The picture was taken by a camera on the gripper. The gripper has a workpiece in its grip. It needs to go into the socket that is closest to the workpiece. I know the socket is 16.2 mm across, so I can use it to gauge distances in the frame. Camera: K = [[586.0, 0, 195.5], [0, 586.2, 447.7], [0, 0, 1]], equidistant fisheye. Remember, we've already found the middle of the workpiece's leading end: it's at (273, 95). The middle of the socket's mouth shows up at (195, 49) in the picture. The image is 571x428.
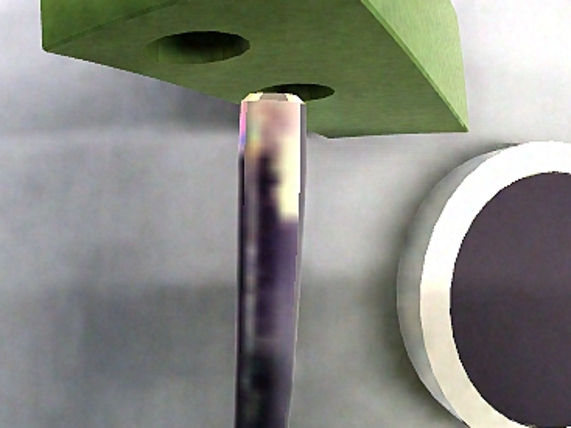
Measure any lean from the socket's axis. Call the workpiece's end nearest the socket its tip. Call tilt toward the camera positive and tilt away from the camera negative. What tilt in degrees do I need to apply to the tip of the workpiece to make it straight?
-8°
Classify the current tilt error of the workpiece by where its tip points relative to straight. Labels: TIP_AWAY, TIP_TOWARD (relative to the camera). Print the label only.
TIP_TOWARD
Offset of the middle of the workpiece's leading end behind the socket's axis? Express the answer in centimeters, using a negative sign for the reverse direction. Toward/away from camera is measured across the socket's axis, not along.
-0.02
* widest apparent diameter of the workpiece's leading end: 65 px
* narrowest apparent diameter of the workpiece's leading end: 7 px
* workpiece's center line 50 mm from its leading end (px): (262, 404)
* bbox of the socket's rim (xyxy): [142, 31, 249, 64]
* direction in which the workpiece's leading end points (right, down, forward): [0.00, -0.88, -0.47]
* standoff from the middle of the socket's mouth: 0.84 cm
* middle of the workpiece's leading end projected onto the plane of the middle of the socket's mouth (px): (269, 44)
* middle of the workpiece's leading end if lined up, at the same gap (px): (199, 100)
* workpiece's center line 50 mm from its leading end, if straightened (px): (289, 419)
